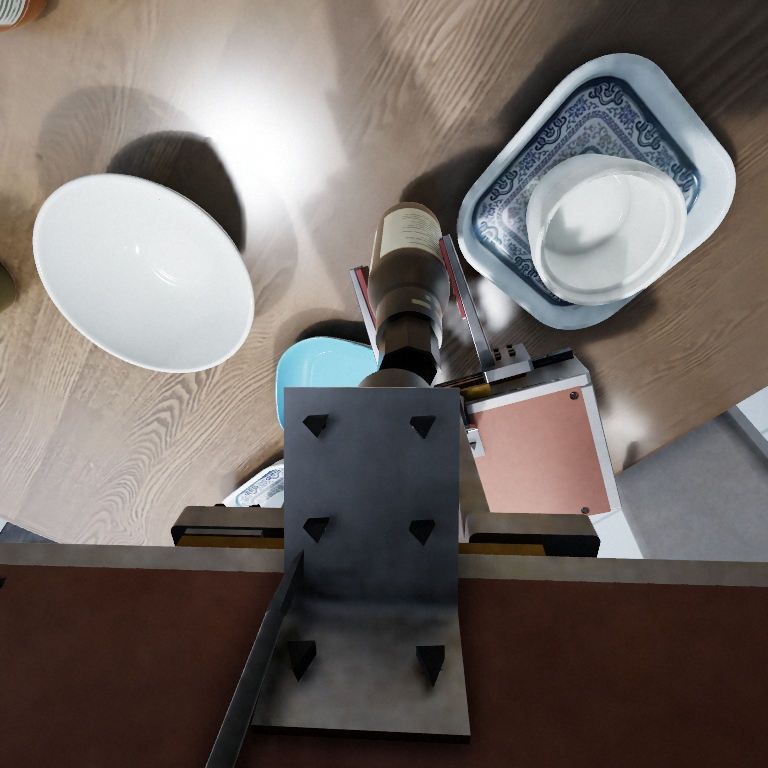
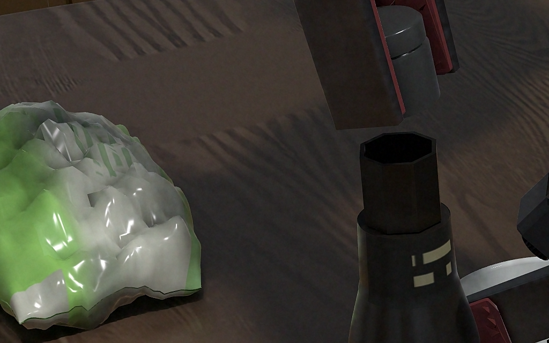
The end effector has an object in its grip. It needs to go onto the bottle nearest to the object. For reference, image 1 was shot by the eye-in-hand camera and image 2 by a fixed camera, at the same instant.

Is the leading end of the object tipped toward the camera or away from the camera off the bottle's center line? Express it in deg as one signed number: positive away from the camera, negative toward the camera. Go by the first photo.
+8

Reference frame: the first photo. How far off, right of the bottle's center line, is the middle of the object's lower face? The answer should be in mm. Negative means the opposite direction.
-5.8

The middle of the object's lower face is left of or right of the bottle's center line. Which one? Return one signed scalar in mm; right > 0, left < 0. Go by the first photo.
-5.8

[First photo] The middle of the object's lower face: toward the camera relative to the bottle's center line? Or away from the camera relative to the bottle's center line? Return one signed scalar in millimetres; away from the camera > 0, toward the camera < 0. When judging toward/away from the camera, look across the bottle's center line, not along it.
+2.0

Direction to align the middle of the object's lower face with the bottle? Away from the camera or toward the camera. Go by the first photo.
toward

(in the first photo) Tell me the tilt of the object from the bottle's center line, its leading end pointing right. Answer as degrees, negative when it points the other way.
+1
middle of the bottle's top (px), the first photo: (409, 372)
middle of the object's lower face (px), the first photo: (393, 405)
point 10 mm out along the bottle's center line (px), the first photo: (409, 387)
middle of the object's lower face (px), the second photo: (390, 103)
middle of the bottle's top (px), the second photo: (397, 148)
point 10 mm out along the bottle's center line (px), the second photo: (395, 119)
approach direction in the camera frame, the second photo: [0.10, 0.90, 0.43]
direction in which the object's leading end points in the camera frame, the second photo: [0.22, 0.90, 0.36]
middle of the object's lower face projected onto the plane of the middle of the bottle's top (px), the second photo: (395, 156)
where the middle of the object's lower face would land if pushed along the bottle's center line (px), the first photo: (394, 376)
